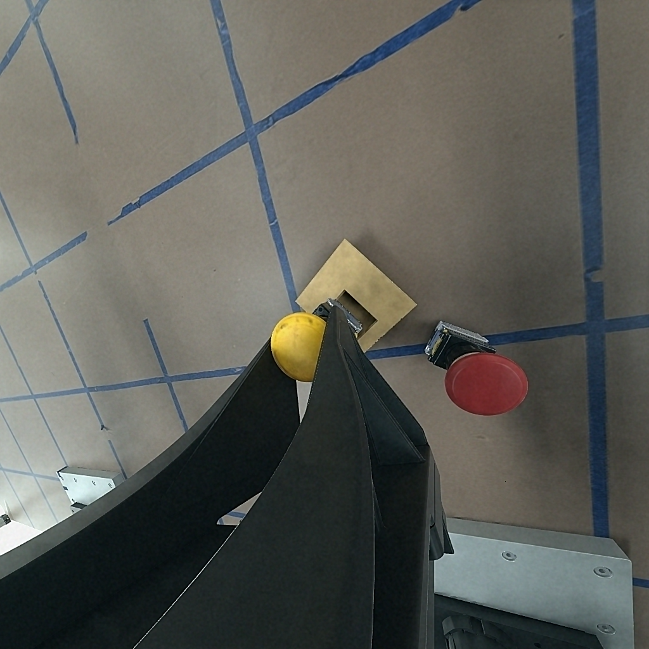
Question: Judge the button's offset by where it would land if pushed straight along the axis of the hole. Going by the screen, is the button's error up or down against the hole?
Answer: The error is down on the screen.
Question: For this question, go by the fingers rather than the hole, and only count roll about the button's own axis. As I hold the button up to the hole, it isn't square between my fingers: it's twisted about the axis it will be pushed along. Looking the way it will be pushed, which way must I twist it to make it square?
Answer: Clockwise
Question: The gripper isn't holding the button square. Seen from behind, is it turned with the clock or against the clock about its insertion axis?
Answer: It's turned against the clock.
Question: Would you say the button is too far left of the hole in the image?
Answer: Yes
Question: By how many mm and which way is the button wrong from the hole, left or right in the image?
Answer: 9.0 mm left
